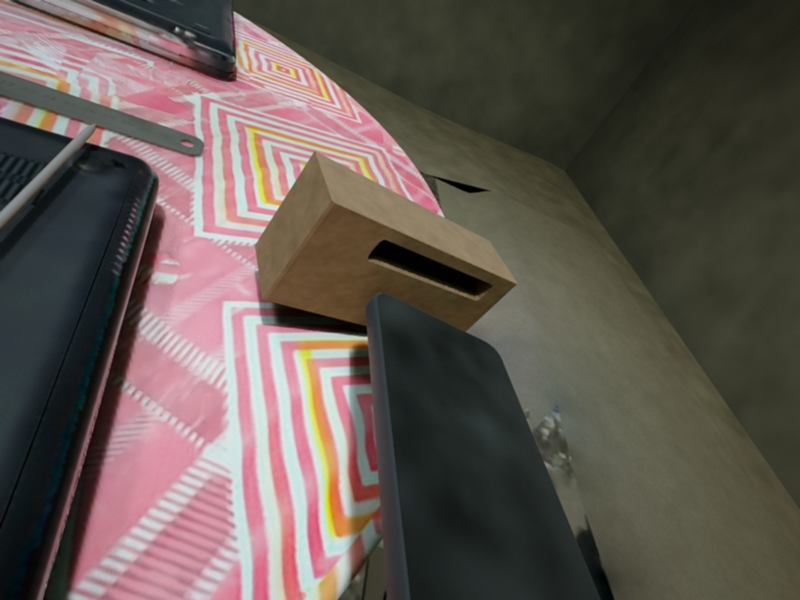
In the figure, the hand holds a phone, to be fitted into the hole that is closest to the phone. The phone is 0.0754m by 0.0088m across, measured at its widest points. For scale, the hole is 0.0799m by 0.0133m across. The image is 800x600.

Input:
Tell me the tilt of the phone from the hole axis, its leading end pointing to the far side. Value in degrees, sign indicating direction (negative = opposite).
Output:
16
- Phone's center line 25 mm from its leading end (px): (444, 359)
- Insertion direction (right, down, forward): [-0.30, -0.72, 0.63]
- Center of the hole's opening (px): (436, 273)
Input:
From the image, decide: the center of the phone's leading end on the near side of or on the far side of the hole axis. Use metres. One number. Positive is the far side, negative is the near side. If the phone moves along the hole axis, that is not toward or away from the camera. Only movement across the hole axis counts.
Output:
0.008
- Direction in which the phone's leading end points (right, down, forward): [-0.10, -0.58, 0.80]
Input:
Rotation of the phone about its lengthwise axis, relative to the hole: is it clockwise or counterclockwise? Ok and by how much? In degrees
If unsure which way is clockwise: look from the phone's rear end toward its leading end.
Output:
2° counterclockwise
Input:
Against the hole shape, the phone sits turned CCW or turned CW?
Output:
CCW
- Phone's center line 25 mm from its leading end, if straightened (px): (453, 365)
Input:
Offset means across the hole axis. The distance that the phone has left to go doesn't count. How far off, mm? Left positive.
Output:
11 mm
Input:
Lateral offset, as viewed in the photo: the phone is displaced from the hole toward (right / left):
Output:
Left
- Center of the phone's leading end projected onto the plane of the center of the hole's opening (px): (420, 292)
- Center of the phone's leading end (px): (434, 323)
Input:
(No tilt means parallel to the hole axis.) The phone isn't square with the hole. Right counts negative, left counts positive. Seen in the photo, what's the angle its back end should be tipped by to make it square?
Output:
-6°
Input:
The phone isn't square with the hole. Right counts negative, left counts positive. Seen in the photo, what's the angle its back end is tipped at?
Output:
6°
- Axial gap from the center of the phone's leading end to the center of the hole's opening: 0.021 m
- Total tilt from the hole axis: 17°
